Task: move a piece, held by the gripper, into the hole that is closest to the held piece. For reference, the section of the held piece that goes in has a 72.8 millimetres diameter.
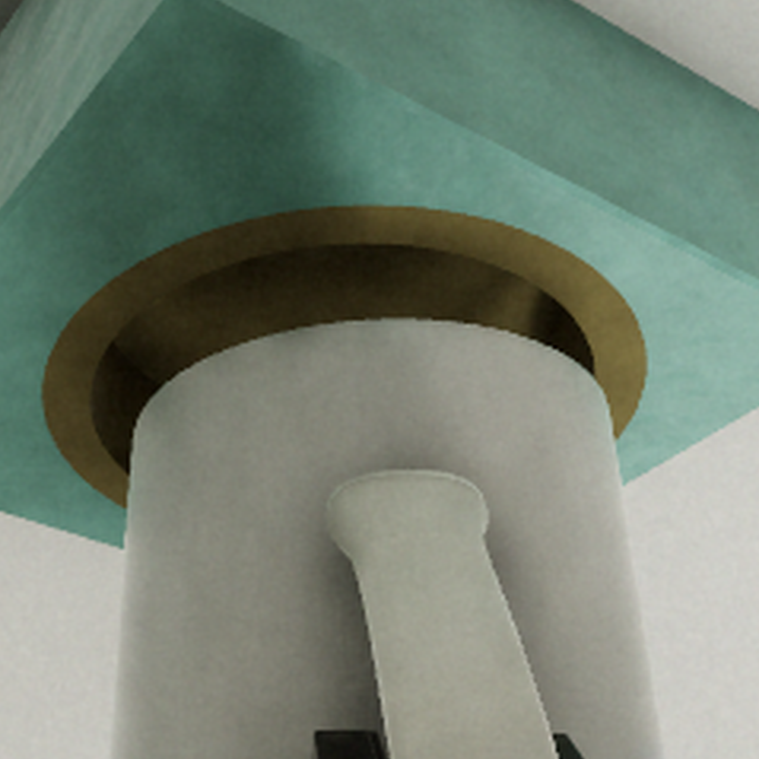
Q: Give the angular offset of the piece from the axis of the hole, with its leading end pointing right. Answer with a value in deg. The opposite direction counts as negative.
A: 0

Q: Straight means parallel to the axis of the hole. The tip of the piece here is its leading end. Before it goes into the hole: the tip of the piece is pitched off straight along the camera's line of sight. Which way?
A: Toward the lens

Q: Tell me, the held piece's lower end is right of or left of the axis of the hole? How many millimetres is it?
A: Right, 4.0 mm

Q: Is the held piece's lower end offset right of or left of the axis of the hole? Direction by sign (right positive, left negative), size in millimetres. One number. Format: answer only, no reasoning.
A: +4.0

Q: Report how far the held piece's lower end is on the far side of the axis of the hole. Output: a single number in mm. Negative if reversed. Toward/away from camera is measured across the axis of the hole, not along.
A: -5.7

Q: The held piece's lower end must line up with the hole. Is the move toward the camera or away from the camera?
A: Away
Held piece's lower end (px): (366, 434)
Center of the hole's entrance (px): (338, 408)
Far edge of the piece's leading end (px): (369, 523)
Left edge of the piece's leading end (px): (135, 447)
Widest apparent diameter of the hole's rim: 506 px
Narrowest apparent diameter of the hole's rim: 285 px
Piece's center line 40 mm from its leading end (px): (376, 690)
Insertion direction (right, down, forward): [0.01, -0.91, 0.41]
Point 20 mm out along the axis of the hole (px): (343, 520)
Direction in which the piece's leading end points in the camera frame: [0.00, -0.96, 0.29]
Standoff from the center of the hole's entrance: 8.8 mm
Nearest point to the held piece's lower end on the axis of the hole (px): (340, 456)
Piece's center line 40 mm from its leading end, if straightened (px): (378, 677)
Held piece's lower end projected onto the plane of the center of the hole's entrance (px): (364, 385)
